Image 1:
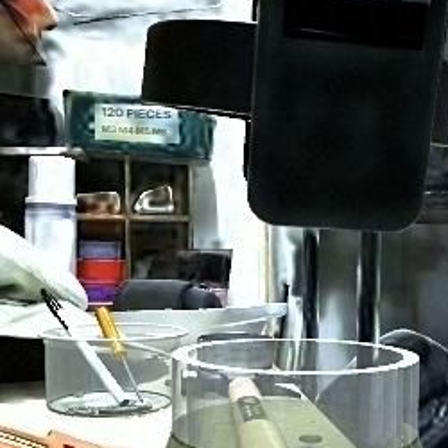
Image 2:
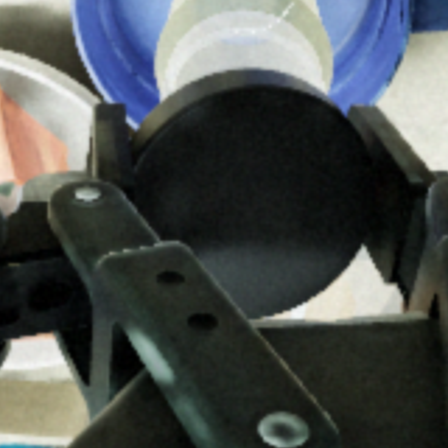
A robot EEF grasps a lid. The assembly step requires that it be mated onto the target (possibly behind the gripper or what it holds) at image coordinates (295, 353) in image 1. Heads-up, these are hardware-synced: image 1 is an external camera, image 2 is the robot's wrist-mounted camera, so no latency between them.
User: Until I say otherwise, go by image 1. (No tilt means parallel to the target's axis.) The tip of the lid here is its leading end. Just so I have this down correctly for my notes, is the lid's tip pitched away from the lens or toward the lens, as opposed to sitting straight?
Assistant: Away
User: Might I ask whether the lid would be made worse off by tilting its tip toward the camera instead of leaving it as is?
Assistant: No
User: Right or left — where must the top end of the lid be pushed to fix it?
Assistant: It must be pushed to the left.
